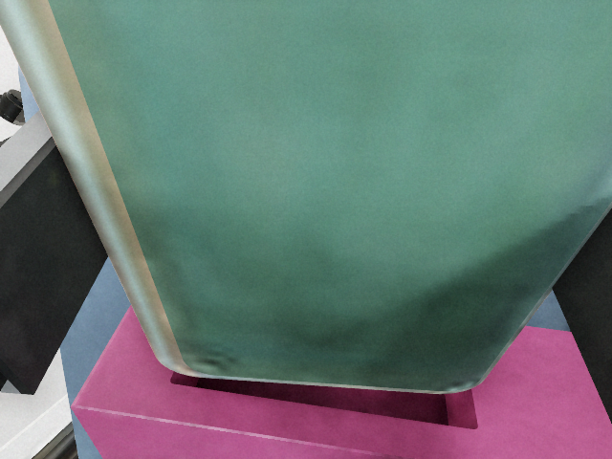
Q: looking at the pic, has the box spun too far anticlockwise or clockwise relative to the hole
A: anticlockwise
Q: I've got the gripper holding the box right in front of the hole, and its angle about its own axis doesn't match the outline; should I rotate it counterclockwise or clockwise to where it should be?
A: Rotate it 5° clockwise.
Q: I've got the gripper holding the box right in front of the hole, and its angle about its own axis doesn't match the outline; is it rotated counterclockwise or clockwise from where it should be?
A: It's rotated 5° counterclockwise from where it should be.
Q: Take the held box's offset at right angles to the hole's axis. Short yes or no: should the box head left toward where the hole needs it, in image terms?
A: No
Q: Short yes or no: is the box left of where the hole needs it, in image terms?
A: Yes
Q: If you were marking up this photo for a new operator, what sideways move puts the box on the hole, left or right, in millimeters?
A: Right, 2 mm
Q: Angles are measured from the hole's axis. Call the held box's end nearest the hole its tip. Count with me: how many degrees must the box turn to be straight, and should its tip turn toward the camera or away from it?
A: 6 degrees, toward the camera.
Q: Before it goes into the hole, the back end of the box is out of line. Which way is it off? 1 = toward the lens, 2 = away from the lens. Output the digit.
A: 1
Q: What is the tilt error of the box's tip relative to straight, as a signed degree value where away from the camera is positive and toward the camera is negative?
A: +6°
